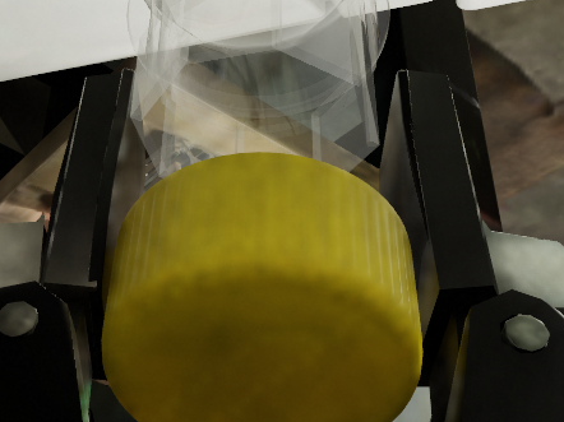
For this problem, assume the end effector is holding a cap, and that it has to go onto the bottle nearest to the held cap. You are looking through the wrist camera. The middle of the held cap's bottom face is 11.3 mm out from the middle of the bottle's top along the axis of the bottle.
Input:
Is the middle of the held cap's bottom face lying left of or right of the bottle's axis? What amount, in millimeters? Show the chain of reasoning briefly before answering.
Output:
Leading end at [261, 264], bottle at [255, 131]
Gap along the axis ≈ 11.3 mm
Pushed straight on, it lands at [261, 190]
Its miss has a component of 6.6 px right
Scale that way ≈ 8.26 px/mm
Offset = 6.6 / 8.26 = 0.8 mm
Answer: Right, 0.8 mm
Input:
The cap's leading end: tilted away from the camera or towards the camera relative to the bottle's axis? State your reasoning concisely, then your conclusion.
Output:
If it were straight, the cap would be seen about 56° from end-on
It's seen about 45° from end-on
Its back end leans 56 - 45 = 11° towards the camera, so its leading end points away from the camera
Answer: Away
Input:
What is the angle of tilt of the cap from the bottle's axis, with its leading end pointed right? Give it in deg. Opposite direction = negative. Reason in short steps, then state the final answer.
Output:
Leading end at [261, 264]
10 mm back along its center line: [260, 328]
If it were straight, that would be at [261, 338]
The difference has a component of 0.6 px left
At about 8.99 px/mm, that's 0.6 / 8.99 = 0.1 mm
Its back end leans asin(0.1 / 10) = 1° that way, so its leading end points right
Answer: 1
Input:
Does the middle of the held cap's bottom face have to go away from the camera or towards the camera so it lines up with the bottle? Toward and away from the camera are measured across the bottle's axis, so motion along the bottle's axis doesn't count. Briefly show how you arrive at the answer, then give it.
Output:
Leading end at [261, 264], bottle at [255, 131]
Gap along the axis ≈ 11.3 mm
Pushed straight on, it lands at [261, 190]
Its miss has a component of 58.7 px away from the camera
Scale that way ≈ 5.31 px/mm
Offset = 58.7 / 5.31 = 11.1 mm
Answer: Towards
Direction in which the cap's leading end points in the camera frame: [0.07, -0.66, 0.75]
